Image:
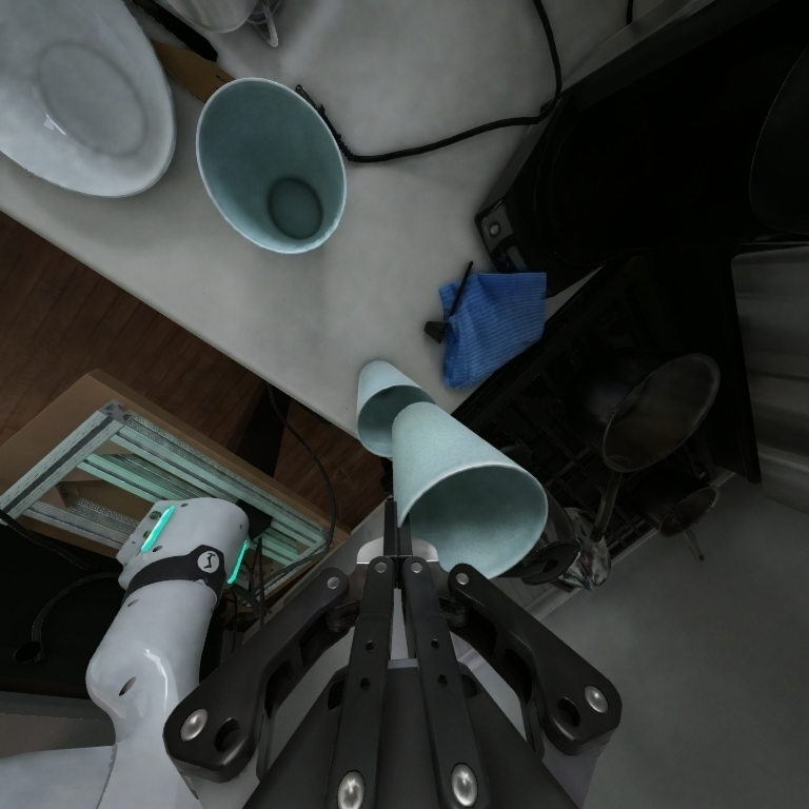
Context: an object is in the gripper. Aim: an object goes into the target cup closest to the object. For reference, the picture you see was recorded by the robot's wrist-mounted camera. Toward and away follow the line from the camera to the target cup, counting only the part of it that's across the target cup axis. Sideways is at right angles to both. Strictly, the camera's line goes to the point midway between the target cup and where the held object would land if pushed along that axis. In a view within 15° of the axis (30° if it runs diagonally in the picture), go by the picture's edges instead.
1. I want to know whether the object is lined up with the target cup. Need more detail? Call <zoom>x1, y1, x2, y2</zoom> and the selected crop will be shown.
<zoom>280, 320, 550, 590</zoom>
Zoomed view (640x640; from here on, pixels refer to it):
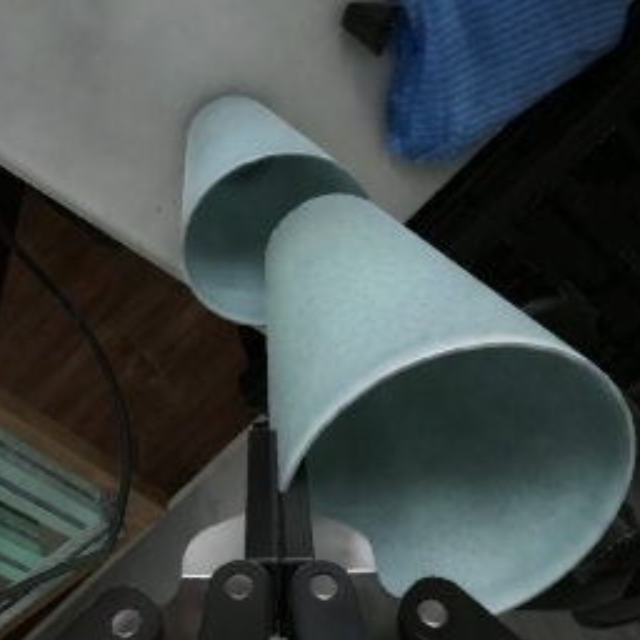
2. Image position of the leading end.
(330, 255)
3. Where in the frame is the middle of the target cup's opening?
(281, 245)
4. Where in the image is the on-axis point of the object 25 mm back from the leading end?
(346, 284)
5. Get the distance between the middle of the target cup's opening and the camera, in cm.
28.6 cm
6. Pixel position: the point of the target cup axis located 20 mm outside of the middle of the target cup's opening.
(292, 269)
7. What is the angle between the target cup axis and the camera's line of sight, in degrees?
34
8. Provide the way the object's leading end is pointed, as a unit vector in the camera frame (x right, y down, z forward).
[-0.18, -0.37, 0.91]
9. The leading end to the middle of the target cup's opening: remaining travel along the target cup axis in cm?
2.11 cm
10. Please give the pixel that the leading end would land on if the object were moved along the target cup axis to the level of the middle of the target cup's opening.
(316, 230)
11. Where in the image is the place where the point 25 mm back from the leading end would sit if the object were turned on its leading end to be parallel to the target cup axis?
(350, 288)
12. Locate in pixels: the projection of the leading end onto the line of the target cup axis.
(293, 270)
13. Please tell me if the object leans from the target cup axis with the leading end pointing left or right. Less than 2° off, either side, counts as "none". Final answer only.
none
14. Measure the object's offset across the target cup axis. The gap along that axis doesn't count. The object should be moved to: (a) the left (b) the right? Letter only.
a
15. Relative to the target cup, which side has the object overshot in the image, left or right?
Right
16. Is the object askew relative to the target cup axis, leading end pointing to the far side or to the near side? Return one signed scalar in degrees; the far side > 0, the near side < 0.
+6
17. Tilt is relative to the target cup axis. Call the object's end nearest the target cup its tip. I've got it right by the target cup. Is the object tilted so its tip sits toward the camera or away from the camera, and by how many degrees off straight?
Tip away from the camera, 6°
